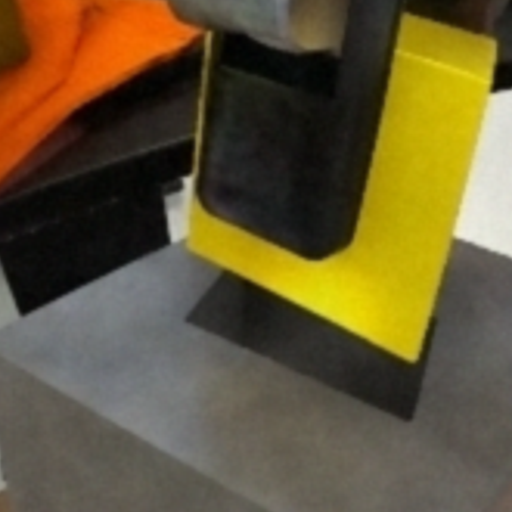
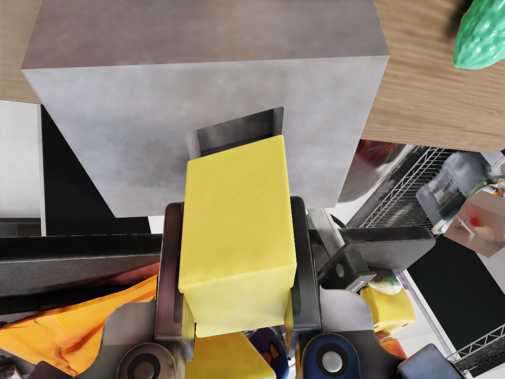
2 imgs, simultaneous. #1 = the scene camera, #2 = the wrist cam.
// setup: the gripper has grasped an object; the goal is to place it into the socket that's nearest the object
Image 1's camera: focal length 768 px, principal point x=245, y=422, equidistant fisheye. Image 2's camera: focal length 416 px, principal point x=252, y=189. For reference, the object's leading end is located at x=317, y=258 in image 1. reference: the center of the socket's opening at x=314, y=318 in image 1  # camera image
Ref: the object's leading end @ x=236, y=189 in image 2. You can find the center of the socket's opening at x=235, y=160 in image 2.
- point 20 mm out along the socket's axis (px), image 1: x=324, y=201
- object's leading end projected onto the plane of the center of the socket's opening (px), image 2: x=235, y=161
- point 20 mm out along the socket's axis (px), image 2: x=237, y=216
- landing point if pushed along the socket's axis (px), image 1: x=312, y=317
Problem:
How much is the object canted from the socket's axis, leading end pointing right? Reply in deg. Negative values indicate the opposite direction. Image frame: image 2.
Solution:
0.3
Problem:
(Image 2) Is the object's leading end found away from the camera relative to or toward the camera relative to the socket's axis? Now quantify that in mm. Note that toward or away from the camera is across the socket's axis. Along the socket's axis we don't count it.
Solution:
away, 0.4 mm
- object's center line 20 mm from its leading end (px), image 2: x=238, y=246
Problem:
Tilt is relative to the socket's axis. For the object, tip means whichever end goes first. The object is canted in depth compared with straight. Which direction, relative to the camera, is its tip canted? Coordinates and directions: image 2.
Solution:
Away from the camera
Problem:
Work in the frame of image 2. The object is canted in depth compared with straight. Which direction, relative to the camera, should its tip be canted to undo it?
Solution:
Toward the camera
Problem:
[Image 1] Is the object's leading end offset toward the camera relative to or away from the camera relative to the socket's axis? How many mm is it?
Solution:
away, 0.2 mm
